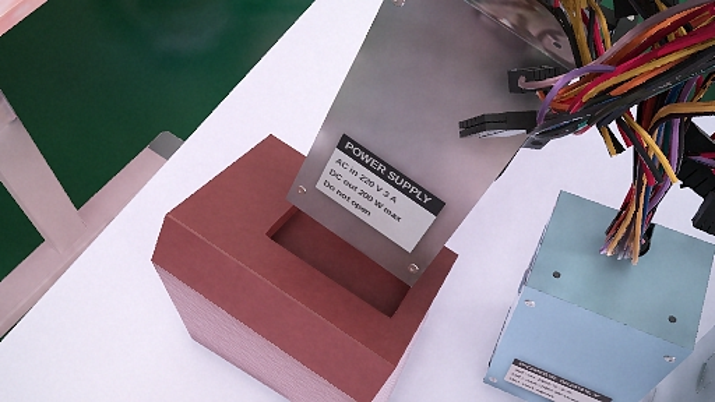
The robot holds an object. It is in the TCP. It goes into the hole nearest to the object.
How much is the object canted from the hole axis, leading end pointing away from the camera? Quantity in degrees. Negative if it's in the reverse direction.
+5

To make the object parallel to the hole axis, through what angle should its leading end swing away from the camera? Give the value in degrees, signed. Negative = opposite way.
-5

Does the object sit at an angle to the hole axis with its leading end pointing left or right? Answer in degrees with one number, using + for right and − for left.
-2

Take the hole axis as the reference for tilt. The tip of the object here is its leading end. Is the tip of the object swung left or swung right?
It's swung left.

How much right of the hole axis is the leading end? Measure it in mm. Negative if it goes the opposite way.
+1

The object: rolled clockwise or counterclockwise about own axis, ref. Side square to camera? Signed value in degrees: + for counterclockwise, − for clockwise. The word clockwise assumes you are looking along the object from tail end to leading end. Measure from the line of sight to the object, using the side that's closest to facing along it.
-4

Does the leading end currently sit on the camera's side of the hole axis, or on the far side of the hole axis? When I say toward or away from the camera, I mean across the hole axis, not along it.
far side

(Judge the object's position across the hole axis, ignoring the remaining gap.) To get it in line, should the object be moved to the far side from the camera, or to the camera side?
To the camera side, 4 mm.
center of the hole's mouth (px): (350, 246)
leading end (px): (372, 211)
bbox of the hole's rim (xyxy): [263, 183, 429, 319]
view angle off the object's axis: 48°
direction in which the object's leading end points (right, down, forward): [-0.39, 0.64, 0.66]
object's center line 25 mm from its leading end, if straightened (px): (390, 180)
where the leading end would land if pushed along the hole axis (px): (354, 243)
